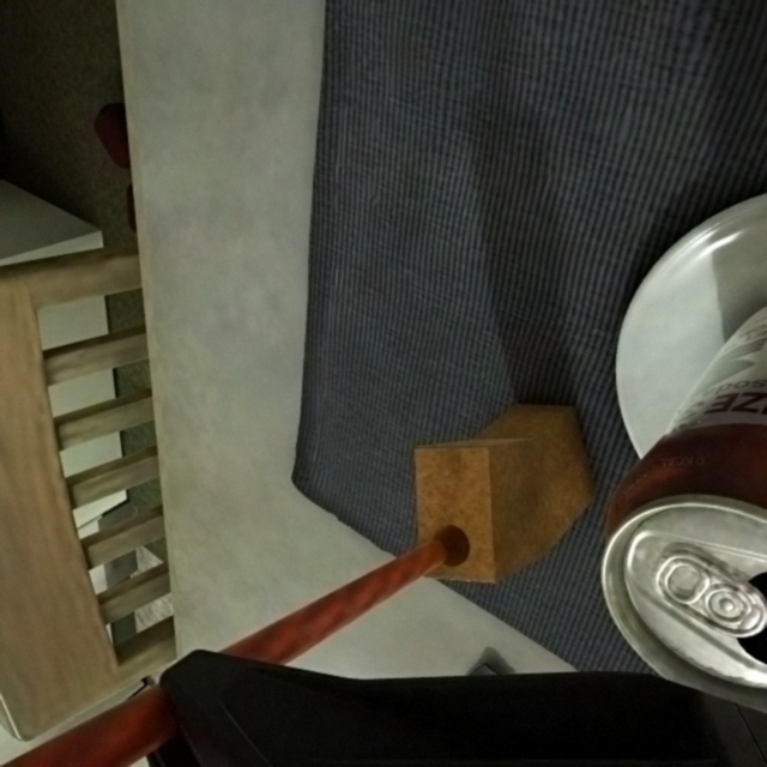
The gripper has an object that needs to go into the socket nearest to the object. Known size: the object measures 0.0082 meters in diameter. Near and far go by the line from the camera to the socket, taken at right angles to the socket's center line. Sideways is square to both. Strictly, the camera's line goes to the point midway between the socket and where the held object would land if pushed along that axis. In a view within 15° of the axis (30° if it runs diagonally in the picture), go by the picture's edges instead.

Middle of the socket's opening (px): (450, 545)
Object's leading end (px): (435, 552)
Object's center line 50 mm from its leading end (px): (382, 583)
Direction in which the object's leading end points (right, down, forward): [0.35, 0.04, 0.94]
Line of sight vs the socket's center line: 27°
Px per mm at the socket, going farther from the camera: 2.6
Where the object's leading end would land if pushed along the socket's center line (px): (445, 548)
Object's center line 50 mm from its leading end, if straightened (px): (354, 584)

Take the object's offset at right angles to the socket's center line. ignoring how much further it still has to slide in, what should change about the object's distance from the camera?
make it closer

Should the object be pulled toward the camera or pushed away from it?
pulled

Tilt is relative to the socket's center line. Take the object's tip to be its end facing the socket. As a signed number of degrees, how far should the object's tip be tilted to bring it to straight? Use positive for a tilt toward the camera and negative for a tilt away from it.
+9°

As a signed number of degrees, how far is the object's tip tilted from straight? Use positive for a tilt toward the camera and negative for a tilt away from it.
-9°
